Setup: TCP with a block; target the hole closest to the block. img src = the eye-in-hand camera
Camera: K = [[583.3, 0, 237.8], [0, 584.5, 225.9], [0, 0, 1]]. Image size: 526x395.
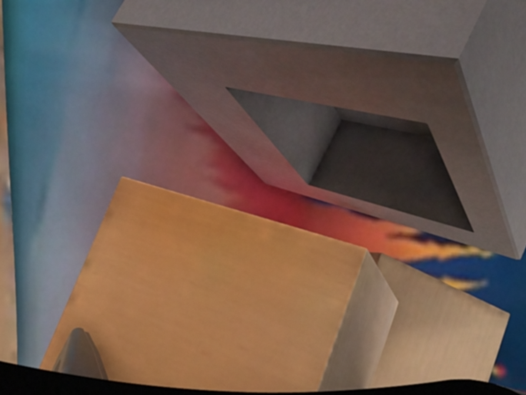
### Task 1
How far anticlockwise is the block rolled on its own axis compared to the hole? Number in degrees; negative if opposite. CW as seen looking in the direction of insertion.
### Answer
-12.0

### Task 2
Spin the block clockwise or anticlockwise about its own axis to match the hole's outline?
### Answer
anticlockwise

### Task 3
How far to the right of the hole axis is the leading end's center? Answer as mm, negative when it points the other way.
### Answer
-9.1

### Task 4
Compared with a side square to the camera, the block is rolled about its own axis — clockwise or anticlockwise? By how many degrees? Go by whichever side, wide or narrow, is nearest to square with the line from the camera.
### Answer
anticlockwise, 21.5°

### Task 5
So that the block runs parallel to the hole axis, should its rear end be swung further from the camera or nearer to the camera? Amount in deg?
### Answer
nearer, 1.2°

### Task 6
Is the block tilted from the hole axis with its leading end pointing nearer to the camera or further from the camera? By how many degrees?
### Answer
nearer, 1.2°

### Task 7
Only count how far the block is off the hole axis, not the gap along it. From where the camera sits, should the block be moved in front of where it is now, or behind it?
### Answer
behind

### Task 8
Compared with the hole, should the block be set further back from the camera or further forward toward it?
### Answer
Further back

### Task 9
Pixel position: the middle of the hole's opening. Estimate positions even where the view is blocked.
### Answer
(352, 161)

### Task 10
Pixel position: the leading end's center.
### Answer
(272, 244)

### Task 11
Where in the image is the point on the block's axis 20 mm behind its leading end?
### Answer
(244, 318)

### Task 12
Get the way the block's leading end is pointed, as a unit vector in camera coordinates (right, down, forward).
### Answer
[0.36, -0.92, 0.16]

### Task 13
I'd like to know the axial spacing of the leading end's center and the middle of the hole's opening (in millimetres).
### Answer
35.1 mm

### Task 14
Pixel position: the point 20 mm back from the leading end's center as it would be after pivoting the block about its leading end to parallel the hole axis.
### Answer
(235, 314)

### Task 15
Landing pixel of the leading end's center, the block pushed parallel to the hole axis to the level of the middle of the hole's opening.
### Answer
(332, 128)

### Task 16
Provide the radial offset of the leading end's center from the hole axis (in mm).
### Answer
18.4 mm
